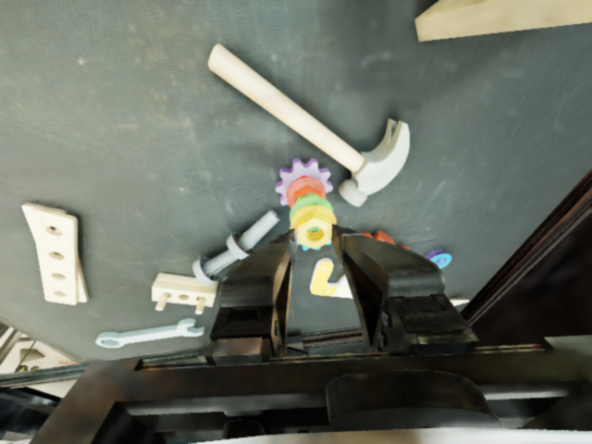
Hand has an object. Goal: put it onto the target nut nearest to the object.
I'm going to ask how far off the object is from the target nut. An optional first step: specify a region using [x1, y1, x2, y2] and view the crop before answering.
[250, 160, 350, 260]
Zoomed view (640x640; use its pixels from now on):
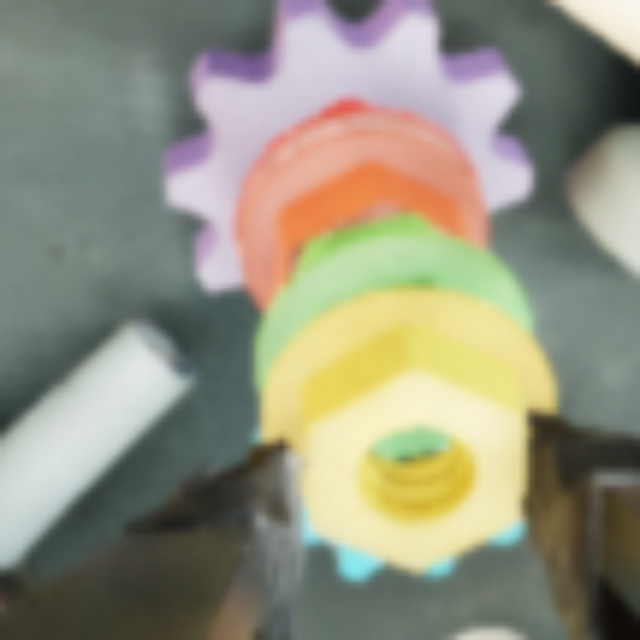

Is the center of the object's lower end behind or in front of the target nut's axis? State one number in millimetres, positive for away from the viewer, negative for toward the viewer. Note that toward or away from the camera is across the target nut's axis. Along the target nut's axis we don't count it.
0.2

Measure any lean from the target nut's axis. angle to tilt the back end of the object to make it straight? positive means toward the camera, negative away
-7.6°

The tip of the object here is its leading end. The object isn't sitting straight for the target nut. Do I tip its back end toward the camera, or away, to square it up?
Away
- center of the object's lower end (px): [407, 414]
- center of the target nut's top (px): [395, 357]
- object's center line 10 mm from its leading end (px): [414, 464]
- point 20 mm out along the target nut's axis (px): [424, 464]
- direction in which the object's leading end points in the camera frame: [-0.01, -0.53, 0.85]
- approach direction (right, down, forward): [-0.10, -0.62, 0.78]
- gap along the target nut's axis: 10.8 mm
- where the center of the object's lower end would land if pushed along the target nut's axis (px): [392, 359]
